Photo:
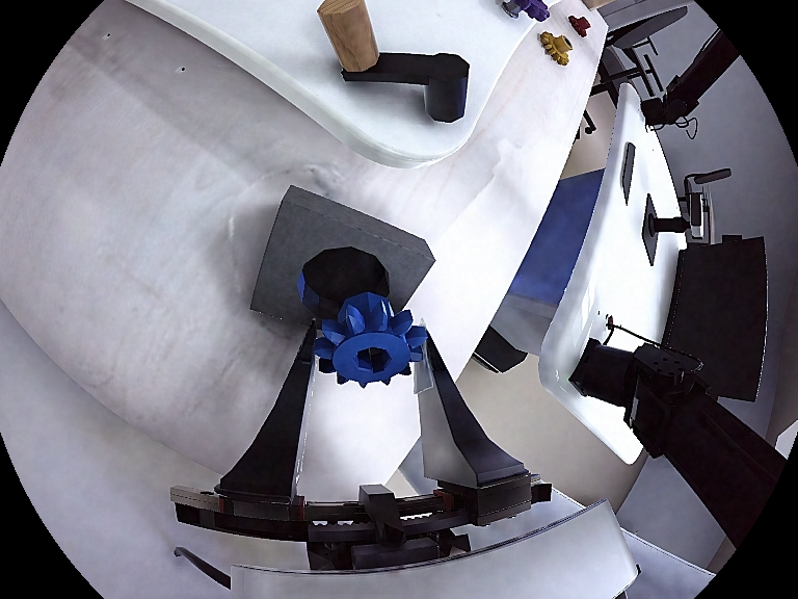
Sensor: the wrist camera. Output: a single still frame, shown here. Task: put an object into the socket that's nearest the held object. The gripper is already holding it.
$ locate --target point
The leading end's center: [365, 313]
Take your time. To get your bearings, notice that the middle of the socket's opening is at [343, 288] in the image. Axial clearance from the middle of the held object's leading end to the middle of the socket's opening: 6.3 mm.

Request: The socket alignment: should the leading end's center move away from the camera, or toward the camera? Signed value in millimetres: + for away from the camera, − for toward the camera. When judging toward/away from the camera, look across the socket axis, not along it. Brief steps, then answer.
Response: Leading end at [365, 313], socket at [343, 288]
Gap along the axis ≈ 6.3 mm
Pushed straight in, it lands at [364, 305]
Its miss has a component of 18.9 px away from the camera
Scale that way ≈ 1.57 px/mm
Offset = 18.9 / 1.57 = 12.0 mm
Final answer: -12.0

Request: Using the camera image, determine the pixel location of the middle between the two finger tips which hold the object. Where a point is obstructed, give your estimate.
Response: [368, 328]

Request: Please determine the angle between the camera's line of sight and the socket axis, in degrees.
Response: 36°

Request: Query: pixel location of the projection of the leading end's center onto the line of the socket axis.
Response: [344, 296]

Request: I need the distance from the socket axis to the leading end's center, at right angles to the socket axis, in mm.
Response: 15.6 mm
